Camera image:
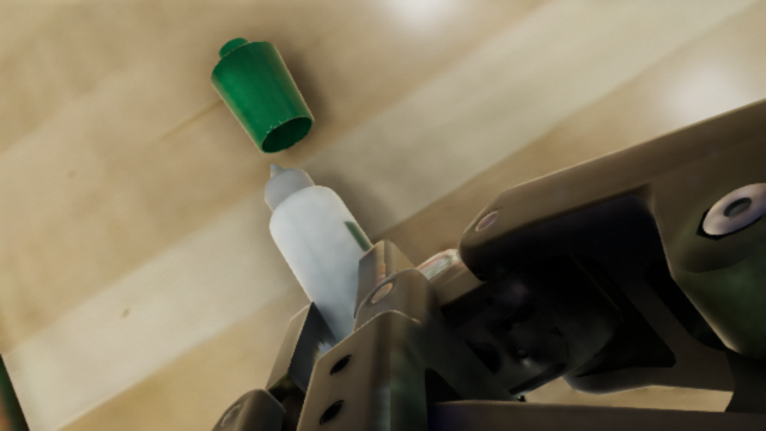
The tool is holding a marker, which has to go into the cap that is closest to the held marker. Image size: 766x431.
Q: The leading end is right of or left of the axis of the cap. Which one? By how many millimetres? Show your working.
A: Leading end at (272, 165), cap at (287, 135)
Gap along the axis ≈ 4.6 mm
Pushed straight in, it lands at (263, 149)
Its miss has a component of 28.2 px left
Scale that way ≈ 4.18 px/mm
Offset = 28.2 / 4.18 = 6.7 mm
Final answer: 6.7 mm left

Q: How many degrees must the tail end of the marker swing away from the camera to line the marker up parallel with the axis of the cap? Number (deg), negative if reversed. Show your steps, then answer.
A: If it were straight, the marker would be seen about 68° from end-on
It's seen about 54° from end-on
Its tail end leans 68 - 54 = 14° closer to the camera, so its leading end points farther from the camera
Final answer: 14
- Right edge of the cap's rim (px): (311, 120)
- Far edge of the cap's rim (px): (292, 144)
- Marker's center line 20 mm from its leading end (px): (311, 226)
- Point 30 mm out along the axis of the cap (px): (351, 237)
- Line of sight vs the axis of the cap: 66°
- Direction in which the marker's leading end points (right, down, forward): [-0.52, -0.72, 0.47]
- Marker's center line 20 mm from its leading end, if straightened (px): (314, 234)
